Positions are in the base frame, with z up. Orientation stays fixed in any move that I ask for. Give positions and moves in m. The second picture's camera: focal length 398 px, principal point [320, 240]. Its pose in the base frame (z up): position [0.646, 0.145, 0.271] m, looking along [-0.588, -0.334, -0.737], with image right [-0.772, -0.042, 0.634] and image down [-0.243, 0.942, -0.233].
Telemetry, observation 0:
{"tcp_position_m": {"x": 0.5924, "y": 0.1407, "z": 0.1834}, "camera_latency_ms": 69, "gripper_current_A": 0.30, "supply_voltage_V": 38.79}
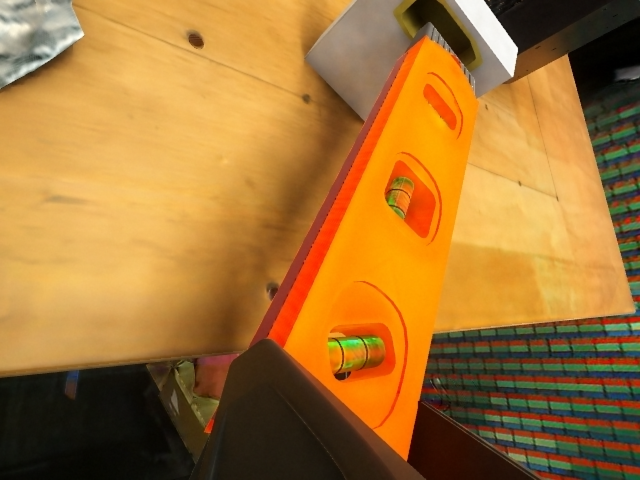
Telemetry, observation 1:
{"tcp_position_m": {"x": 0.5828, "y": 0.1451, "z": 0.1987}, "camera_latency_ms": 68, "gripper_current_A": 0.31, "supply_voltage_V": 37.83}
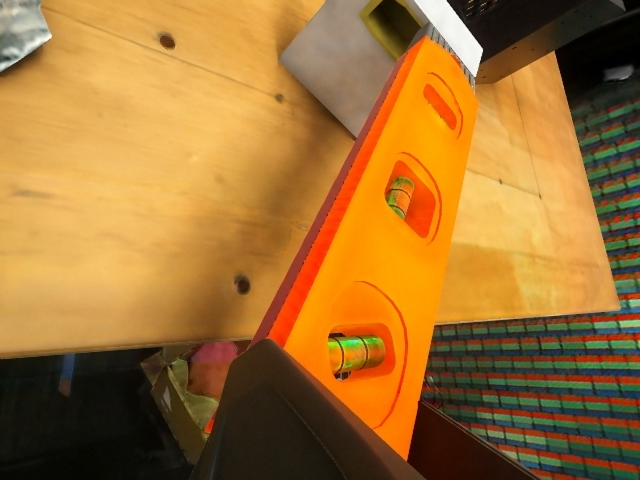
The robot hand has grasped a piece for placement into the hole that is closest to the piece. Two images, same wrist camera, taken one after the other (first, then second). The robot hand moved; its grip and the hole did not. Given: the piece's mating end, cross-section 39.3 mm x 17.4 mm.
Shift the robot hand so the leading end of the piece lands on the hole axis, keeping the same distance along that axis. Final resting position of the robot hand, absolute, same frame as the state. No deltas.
{"x": 0.6005, "y": 0.1371, "z": 0.1832}
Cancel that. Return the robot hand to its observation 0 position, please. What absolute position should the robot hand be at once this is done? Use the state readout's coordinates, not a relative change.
{"x": 0.5924, "y": 0.1407, "z": 0.1834}
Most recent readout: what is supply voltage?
37.83 V
